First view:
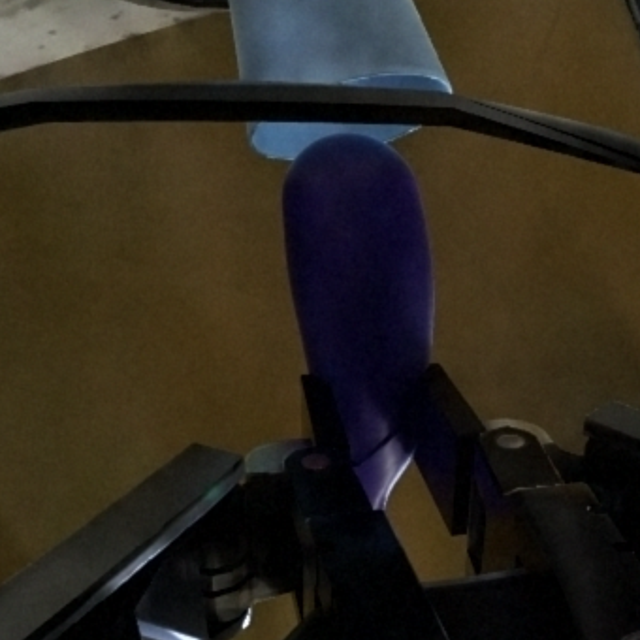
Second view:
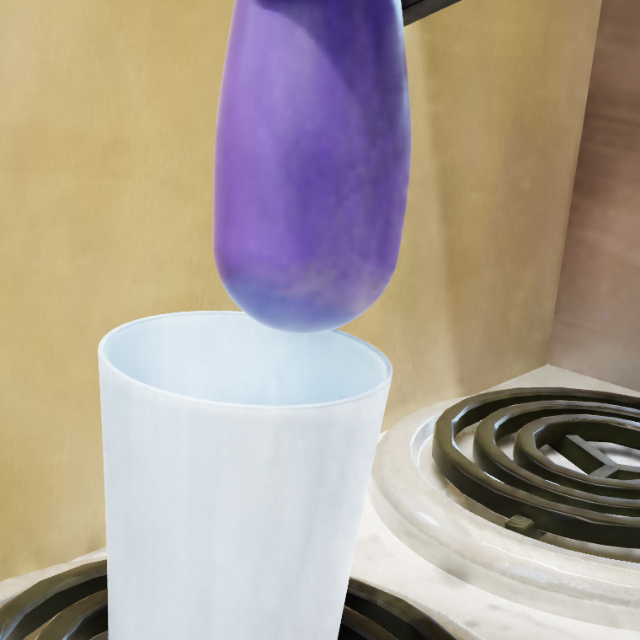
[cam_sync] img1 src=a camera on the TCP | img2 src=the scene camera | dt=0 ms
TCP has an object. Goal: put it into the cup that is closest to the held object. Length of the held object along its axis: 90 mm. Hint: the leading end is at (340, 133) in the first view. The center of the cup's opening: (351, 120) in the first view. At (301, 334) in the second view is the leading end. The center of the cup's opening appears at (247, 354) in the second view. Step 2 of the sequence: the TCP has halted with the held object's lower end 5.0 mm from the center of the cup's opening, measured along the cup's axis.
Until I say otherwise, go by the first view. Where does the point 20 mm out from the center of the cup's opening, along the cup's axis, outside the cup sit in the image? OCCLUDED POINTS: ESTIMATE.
(373, 202)
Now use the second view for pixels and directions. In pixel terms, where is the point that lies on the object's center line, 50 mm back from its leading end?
(312, 20)
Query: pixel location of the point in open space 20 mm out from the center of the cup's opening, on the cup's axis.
(257, 236)
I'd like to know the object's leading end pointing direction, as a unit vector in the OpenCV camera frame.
[-0.04, 0.99, 0.11]
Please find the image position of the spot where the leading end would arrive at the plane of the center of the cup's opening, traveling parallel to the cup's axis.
(298, 363)
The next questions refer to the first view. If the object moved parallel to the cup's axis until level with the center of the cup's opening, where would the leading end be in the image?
(334, 112)
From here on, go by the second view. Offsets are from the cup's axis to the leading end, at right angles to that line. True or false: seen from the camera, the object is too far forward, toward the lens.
True
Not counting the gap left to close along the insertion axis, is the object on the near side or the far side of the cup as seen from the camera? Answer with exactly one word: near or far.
near
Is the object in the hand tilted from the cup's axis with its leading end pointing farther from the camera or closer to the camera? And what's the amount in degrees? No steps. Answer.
closer, 11 degrees
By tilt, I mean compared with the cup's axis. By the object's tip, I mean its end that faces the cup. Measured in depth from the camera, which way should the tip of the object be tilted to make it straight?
Away from the camera
